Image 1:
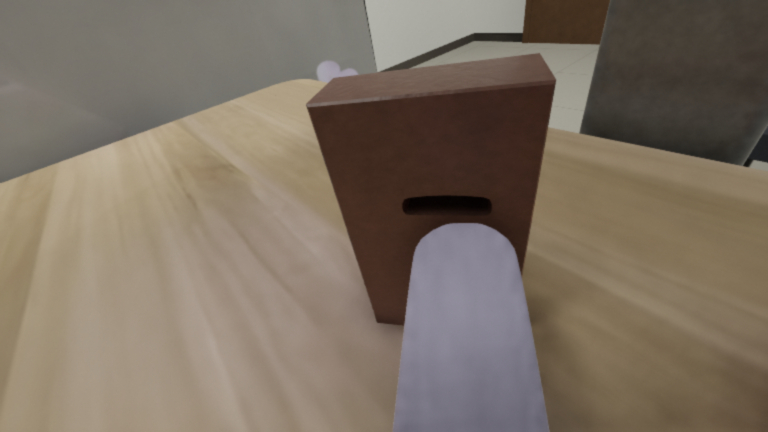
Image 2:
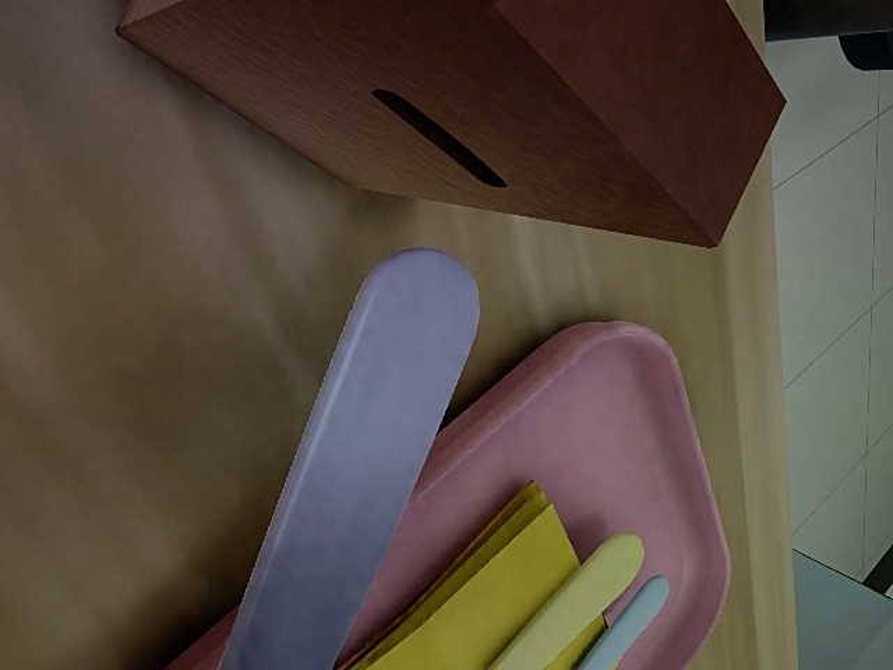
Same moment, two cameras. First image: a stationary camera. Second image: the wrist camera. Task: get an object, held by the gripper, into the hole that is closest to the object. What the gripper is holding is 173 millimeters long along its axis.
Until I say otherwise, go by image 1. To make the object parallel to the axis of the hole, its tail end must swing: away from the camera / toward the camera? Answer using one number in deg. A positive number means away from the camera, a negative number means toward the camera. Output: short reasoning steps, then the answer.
If it were straight, the object would be seen about 42° from end-on
It's seen about 37° from end-on
Its tail end leans 42 - 37 = 5° toward the camera, so its leading end points away from the camera
Answer: 5
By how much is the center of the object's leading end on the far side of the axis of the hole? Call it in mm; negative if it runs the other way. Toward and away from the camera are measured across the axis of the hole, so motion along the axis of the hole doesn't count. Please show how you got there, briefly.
Image 1: leading end at (465, 225), hole at (445, 205)
Image 2: leading end at (450, 256), hole at (446, 142)
Let g be the gap along the axis, d the offset away from image 1's camera, and s the offset to the right in image 1
s ≈ 5.0 mm
In image 1 it looks 4.0 mm out along the axis: 0.62 g + 0.78 d - 0.04 s = 4.0
In image 2 it looks 12.5 mm out along the axis: 0.96 g + 0.23 d + 0.17 s = 12.5
Solving: g = 13.4 mm, d = -5.3 mm
Answer: -5.3
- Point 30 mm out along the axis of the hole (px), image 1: (435, 300)
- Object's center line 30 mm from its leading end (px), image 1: (462, 352)
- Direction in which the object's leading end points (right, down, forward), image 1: [0.22, -0.58, 0.78]
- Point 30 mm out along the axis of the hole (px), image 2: (344, 345)
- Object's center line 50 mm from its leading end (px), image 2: (292, 621)
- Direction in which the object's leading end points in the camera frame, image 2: [0.39, -0.91, 0.10]
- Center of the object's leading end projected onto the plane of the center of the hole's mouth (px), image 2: (495, 166)
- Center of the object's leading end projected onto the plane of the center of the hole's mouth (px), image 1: (466, 190)
